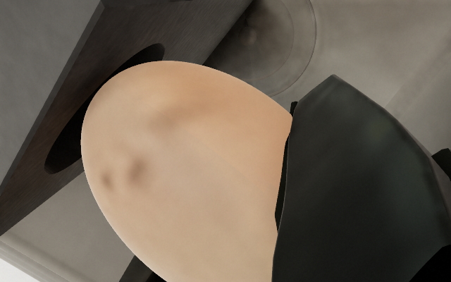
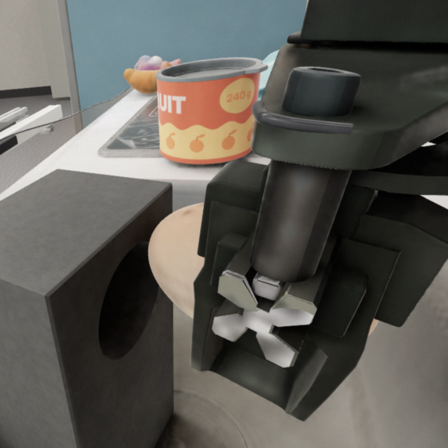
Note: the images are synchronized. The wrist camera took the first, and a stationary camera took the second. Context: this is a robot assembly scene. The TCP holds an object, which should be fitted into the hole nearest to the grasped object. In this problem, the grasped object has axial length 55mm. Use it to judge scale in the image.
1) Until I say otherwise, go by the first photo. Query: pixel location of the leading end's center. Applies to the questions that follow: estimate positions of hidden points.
(101, 87)
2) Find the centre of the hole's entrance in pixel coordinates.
(109, 110)
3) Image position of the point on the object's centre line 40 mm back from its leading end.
(271, 232)
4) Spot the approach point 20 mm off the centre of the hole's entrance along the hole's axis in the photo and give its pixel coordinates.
(178, 169)
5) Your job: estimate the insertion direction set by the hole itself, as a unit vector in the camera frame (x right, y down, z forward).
[-0.75, -0.65, -0.09]
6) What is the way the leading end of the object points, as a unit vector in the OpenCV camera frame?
[-0.72, -0.65, -0.23]
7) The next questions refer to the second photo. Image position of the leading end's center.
(154, 236)
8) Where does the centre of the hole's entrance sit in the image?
(133, 300)
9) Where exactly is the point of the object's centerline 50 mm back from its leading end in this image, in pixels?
(349, 310)
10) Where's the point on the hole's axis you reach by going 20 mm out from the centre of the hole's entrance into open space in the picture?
(199, 322)
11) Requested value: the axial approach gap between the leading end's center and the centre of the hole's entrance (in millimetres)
1 mm
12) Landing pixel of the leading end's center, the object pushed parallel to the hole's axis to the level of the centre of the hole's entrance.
(151, 235)
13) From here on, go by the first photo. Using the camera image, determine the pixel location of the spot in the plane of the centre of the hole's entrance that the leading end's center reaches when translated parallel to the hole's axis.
(96, 83)
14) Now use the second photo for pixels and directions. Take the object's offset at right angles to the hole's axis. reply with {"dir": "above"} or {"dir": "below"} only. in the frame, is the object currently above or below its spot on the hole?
{"dir": "above"}
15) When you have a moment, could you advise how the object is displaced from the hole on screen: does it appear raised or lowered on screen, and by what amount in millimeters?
Raised, 20 mm
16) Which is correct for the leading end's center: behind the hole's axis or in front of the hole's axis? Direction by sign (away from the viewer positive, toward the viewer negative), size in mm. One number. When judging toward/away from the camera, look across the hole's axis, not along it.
1
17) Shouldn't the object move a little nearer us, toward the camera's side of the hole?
Yes
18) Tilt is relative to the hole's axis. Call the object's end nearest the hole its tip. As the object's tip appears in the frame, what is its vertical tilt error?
Tip tilted up
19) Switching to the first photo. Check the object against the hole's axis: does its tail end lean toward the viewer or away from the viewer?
Away
